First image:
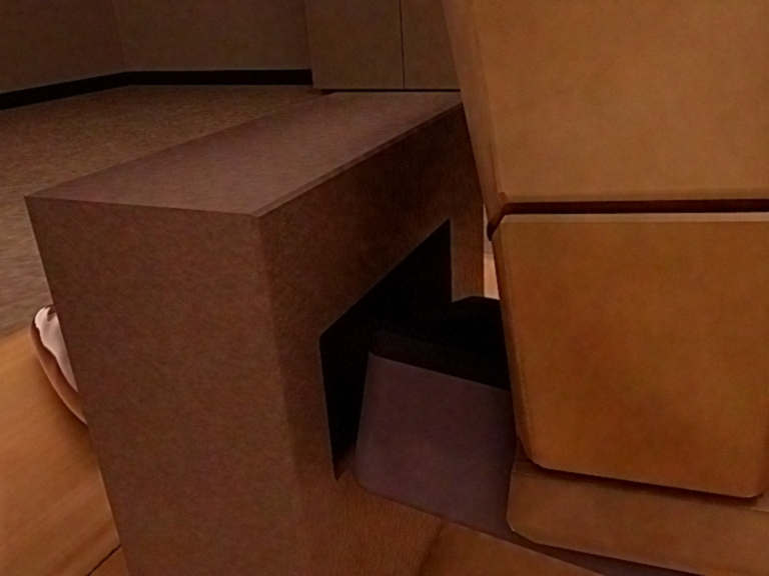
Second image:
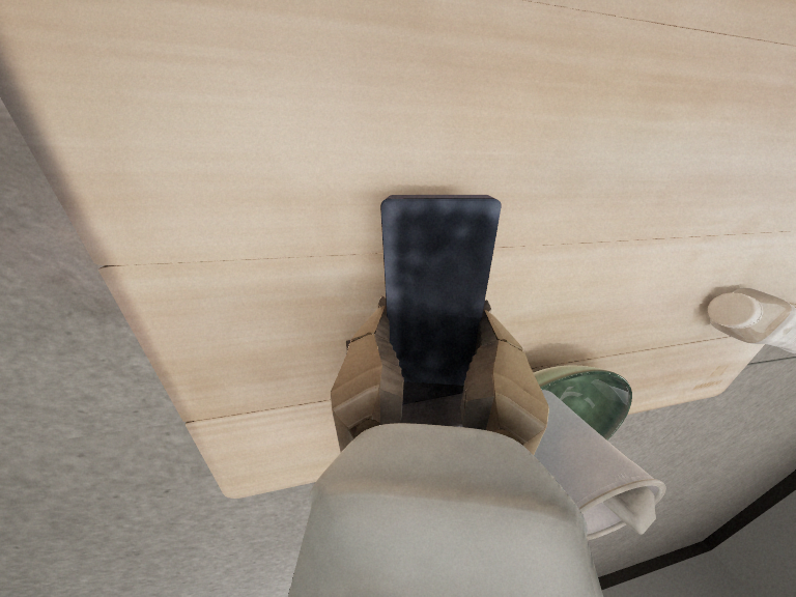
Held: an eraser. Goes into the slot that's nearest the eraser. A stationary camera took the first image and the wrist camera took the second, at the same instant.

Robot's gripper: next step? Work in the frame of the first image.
Tilt the eraser's tail end 4° toward the top of the picture, pivoting on its leading end. Twist it 18° anticlockwise, as seen from its tail end. Shift the eraser 8 mm toward the top of the picture and 2 mm toward the viewer. Then slide it straight in.
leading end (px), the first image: (417, 372)
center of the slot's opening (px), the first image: (400, 331)
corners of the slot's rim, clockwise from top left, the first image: (318, 337), (449, 217), (453, 327), (335, 483)
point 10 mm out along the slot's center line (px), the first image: (448, 338)
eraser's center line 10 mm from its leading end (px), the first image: (464, 384)
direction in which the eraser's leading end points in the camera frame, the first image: [-0.91, -0.19, 0.38]
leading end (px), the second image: (429, 372)
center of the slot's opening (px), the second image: (429, 383)
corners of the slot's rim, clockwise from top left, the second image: (385, 377), (459, 364), (475, 390), (393, 406)
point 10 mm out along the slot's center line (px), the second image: (429, 374)
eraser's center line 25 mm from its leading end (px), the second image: (431, 345)
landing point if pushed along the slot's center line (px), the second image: (429, 376)
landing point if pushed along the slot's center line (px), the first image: (397, 369)

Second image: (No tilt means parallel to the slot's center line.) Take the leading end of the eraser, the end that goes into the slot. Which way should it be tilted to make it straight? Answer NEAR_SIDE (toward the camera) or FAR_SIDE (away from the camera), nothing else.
FAR_SIDE

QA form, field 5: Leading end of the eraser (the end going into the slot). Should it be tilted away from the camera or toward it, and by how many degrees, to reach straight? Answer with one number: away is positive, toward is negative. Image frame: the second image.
5°
